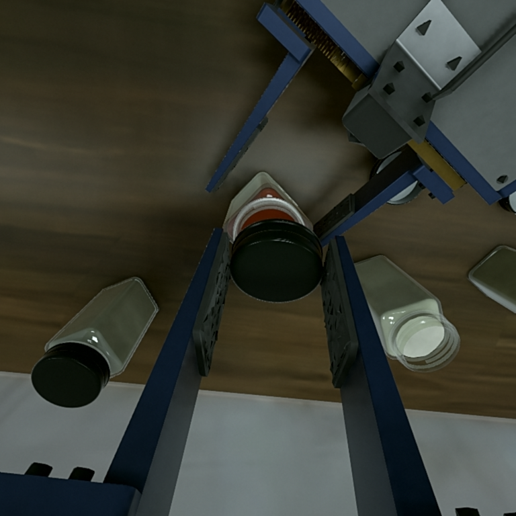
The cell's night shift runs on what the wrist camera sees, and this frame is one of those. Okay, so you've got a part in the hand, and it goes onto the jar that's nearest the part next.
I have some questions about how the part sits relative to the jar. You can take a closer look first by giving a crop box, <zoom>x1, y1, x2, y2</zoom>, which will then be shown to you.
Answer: <zoom>210, 190, 390, 370</zoom>
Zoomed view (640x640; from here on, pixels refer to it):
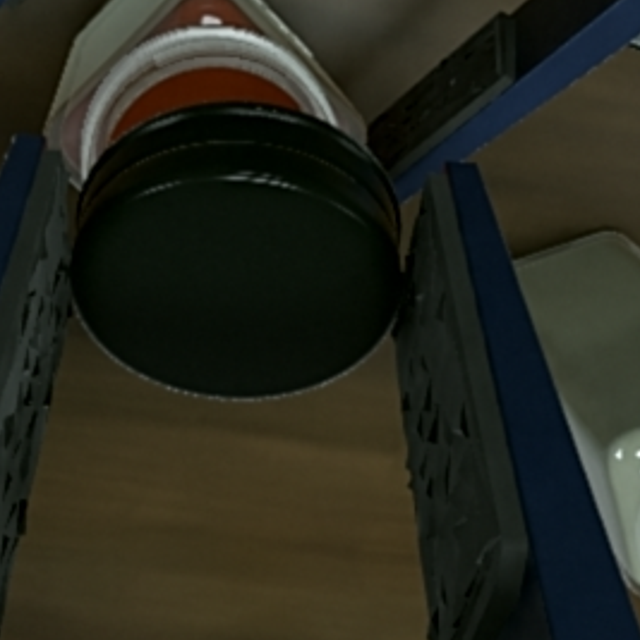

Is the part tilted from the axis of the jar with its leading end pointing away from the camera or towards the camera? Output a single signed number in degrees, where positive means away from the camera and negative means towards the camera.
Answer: -21

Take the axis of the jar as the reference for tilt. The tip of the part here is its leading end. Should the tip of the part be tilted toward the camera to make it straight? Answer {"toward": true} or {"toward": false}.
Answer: {"toward": false}

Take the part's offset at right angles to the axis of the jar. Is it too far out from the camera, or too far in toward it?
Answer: Too far out from the camera, 2.9 mm.

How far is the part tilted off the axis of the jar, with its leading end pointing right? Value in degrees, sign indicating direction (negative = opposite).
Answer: +11

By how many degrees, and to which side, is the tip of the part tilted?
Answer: 11° to the right
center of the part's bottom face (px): (236, 229)
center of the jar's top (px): (214, 178)
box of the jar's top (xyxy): [86, 50, 341, 294]
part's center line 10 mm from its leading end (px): (233, 285)
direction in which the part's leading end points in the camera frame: [0.08, -0.68, 0.72]
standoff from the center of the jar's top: 14.3 mm
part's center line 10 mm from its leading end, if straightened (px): (243, 258)
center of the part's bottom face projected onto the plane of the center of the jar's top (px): (227, 195)
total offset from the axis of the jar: 3.2 mm
